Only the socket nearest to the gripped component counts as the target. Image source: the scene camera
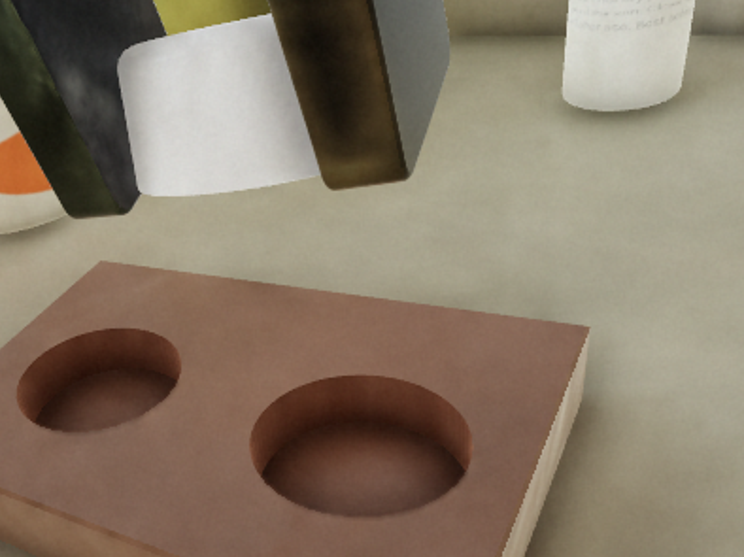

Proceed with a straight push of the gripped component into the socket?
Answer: No. Tilt the gripped component's upper end 15° closer to the camera, pivoting on its lower end. Move the gripped component 7.3 mm right and 3.5 mm closer to the camera. Then slide it straight in.
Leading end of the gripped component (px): x=254, y=169
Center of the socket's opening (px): x=356, y=439
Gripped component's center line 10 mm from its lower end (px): x=241, y=67
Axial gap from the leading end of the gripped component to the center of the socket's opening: 35.5 mm
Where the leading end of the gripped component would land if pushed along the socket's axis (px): x=294, y=426
